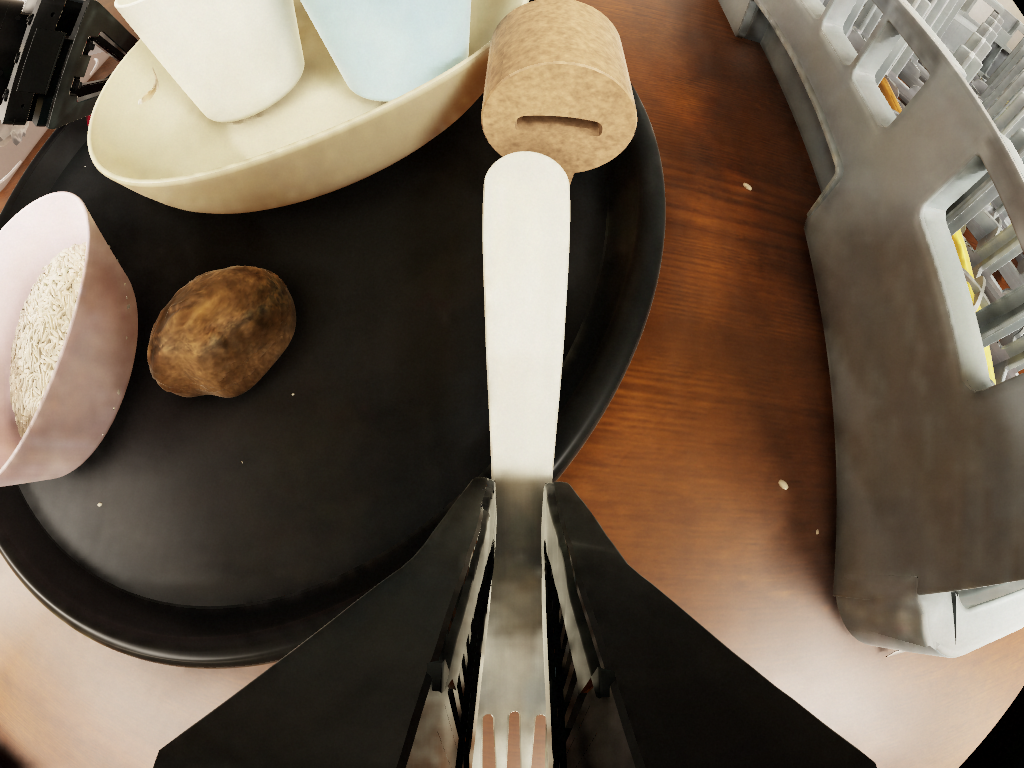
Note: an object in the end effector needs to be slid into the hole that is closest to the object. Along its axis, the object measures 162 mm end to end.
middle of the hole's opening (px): [559, 124]
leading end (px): [527, 153]
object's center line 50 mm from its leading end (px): [524, 327]
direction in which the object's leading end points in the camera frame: [0.03, -0.98, 0.19]
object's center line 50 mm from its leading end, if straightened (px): [523, 318]
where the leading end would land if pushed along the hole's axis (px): [527, 137]
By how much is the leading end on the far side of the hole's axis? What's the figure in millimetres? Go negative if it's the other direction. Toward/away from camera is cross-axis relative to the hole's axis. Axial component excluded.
+4.9
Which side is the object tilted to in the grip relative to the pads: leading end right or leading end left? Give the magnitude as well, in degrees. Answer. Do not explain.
left, 1°
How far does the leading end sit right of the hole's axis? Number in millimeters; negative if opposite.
-8.6
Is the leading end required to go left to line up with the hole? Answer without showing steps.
no
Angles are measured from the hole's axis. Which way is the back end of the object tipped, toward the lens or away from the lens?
Away from the lens
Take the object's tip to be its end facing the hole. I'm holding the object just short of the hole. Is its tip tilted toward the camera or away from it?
Toward the camera.
